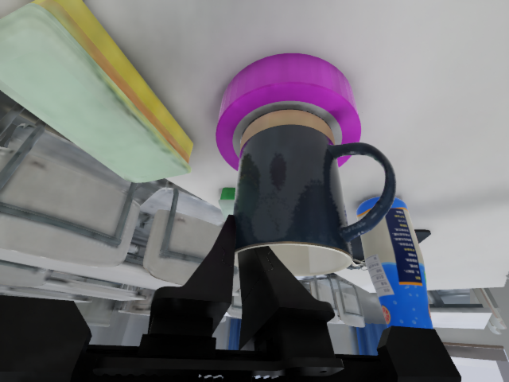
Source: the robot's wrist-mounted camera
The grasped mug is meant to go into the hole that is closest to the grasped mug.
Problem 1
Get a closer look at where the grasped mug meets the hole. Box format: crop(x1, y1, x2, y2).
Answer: crop(130, 20, 440, 330)
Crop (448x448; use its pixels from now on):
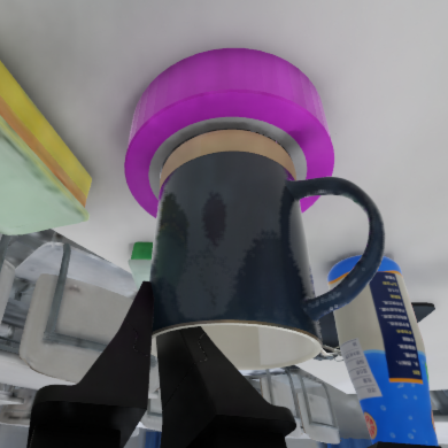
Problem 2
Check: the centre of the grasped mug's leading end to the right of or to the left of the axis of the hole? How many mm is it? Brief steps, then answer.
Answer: Leading end at (226, 177), hole at (225, 181)
Gap along the axis ≈ 5.0 mm
Pushed straight in, it lands at (226, 171)
Its miss has a component of 0.7 px right
Scale that way ≈ 1.64 px/mm
Offset = 0.7 / 1.64 = 0.4 mm
=> 0.4 mm right
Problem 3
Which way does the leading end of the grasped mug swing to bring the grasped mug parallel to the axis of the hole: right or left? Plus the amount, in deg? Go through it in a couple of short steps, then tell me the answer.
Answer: Leading end at (226, 177)
50 mm back along its center line: (227, 249)
If it were straight, that would be at (227, 249)
The difference has a component of 0.3 px right
At about 1.93 px/mm, that's 0.3 / 1.93 = 0.2 mm
Its rear end leans asin(0.2 / 50) = 0° that way
=> 0°
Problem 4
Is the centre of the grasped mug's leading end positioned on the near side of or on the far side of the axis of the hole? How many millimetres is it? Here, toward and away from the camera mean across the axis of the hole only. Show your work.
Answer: Leading end at (226, 177), hole at (225, 181)
Gap along the axis ≈ 5.0 mm
Pushed straight in, it lands at (226, 171)
Its miss has a component of 10.2 px to the near side
Scale that way ≈ 1.13 px/mm
Offset = 10.2 / 1.13 = 9.0 mm
=> 9.0 mm to the near side
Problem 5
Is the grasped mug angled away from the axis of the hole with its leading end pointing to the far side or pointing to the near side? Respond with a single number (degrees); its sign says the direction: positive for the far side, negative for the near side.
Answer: -1
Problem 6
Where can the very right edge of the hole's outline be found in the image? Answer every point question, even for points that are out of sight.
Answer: (293, 179)
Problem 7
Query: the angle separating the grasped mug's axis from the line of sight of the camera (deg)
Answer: 48
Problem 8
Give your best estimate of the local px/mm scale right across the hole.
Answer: 1.6
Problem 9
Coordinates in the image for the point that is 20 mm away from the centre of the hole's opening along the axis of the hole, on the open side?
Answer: (226, 207)
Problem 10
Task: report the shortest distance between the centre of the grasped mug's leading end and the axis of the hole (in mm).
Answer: 9.1
